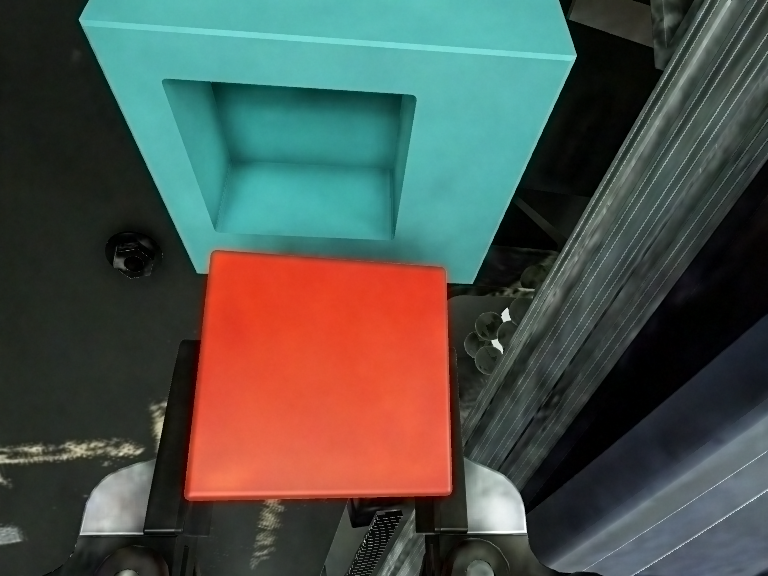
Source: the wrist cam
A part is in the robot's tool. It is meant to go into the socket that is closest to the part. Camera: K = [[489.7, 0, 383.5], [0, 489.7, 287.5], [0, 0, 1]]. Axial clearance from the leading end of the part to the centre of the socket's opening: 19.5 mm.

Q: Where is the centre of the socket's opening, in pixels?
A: (299, 175)
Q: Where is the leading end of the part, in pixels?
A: (324, 287)
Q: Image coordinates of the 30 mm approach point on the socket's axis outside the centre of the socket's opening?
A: (287, 287)
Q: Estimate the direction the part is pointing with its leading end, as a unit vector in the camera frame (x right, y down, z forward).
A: [0.01, -0.96, 0.27]
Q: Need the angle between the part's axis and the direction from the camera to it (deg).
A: 74
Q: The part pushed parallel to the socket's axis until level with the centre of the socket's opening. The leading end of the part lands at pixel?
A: (328, 223)
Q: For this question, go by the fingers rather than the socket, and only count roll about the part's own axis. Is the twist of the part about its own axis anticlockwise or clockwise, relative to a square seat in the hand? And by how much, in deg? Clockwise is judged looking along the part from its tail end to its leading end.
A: 6° clockwise
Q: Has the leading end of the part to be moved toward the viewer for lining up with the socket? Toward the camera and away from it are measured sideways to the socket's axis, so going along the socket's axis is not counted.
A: yes
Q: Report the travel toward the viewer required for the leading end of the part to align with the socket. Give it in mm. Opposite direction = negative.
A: 16.8
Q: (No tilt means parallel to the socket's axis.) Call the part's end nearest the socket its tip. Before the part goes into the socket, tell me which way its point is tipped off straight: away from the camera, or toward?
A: Toward
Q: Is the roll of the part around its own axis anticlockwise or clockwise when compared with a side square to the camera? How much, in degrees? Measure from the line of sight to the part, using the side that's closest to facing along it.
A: 4° clockwise
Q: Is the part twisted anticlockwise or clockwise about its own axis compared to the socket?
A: clockwise
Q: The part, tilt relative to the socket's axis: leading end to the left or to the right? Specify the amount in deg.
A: 2° left
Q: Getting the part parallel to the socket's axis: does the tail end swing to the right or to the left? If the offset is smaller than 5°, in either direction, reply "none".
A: none
